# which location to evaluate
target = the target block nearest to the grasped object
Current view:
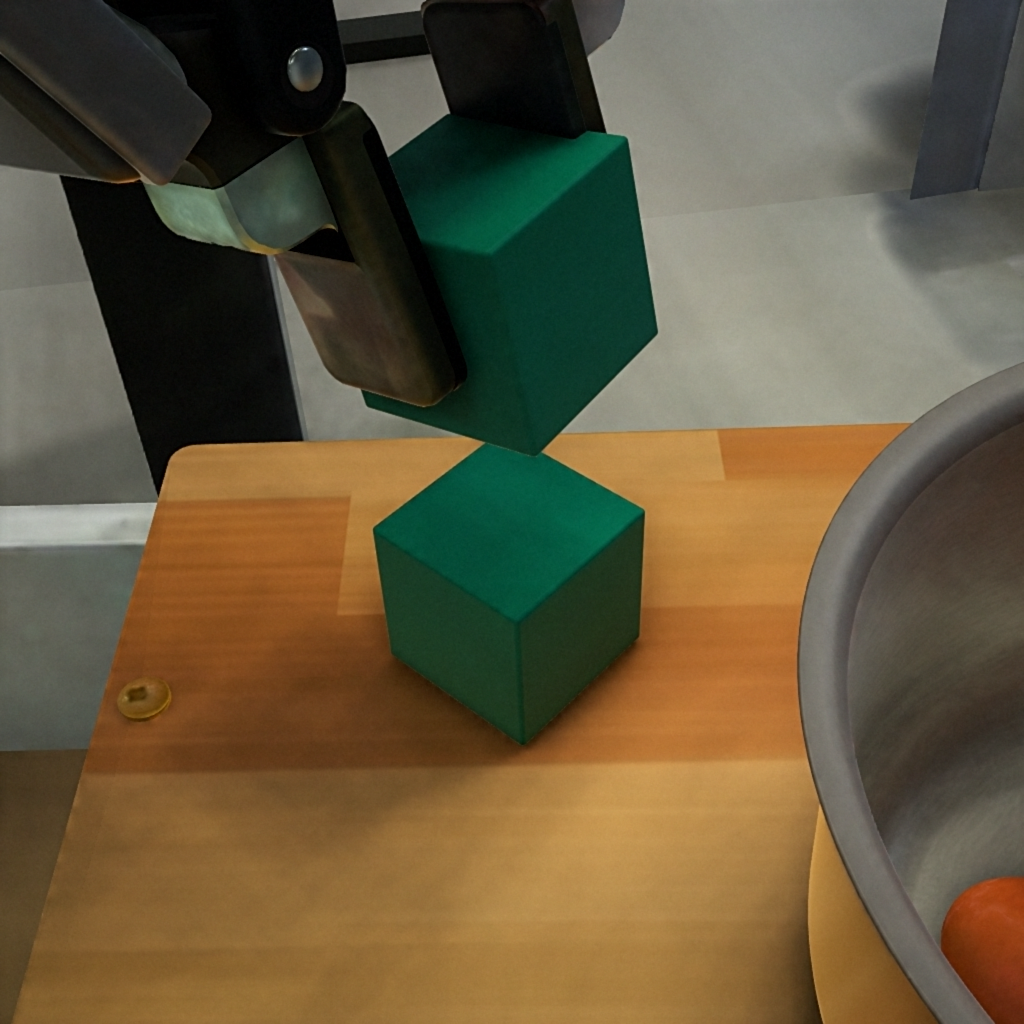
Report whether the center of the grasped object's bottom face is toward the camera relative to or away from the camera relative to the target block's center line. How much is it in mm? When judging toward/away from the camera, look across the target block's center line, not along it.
away, 0.4 mm
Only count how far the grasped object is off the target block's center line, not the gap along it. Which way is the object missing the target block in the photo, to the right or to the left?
It's missing it to the right.
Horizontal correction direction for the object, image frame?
left
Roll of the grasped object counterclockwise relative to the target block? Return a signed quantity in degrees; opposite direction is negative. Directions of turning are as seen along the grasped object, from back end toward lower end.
+6.1
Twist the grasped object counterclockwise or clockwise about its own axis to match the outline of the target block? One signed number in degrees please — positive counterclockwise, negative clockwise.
-6.1
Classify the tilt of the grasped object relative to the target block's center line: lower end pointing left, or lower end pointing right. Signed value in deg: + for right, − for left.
+9.3
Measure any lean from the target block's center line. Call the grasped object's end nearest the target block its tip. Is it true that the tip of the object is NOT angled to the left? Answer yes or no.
yes
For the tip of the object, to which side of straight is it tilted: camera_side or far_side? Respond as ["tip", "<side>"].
["tip", "camera_side"]
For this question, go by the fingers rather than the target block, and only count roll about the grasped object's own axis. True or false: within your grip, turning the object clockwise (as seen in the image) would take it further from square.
False
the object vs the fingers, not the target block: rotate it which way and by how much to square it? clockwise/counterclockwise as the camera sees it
clockwise, 5.3°
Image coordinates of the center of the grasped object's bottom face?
(512, 371)
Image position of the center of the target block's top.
(508, 517)
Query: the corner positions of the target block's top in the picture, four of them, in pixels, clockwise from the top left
(369, 525), (502, 427), (647, 509), (515, 622)
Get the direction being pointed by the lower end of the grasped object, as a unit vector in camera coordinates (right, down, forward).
[0.20, 0.75, 0.63]
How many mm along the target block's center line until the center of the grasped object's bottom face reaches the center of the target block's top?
27.1 mm
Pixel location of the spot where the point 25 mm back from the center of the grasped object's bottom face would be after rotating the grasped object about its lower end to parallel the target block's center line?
(505, 210)
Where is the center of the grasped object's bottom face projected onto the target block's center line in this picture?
(501, 374)
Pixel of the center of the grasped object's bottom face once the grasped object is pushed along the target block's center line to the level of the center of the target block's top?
(518, 515)
